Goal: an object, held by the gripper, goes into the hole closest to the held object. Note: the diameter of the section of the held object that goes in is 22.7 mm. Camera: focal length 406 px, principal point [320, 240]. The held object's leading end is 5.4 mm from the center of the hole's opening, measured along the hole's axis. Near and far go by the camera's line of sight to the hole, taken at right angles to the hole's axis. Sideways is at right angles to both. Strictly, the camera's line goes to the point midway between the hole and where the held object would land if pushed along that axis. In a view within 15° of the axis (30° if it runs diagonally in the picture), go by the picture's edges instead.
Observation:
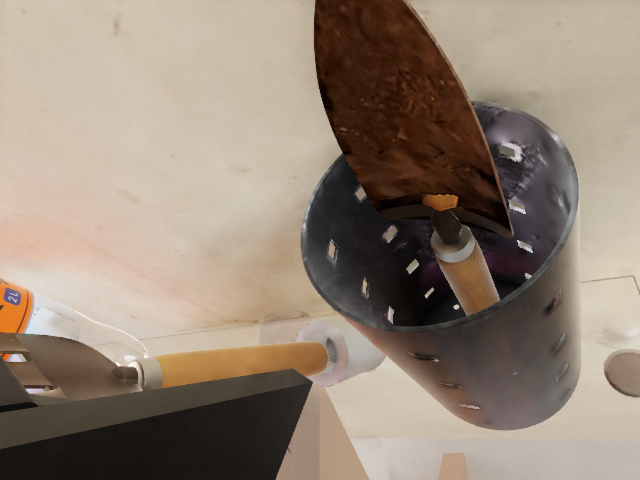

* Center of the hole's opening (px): [320, 353]
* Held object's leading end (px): [316, 357]
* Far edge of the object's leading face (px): [304, 361]
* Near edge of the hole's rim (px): [336, 348]
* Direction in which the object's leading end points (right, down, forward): [0.57, 0.18, 0.80]
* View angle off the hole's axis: 35 degrees
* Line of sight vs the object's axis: 36 degrees
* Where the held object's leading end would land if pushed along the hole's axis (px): [321, 356]
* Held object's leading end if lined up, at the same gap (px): [316, 354]
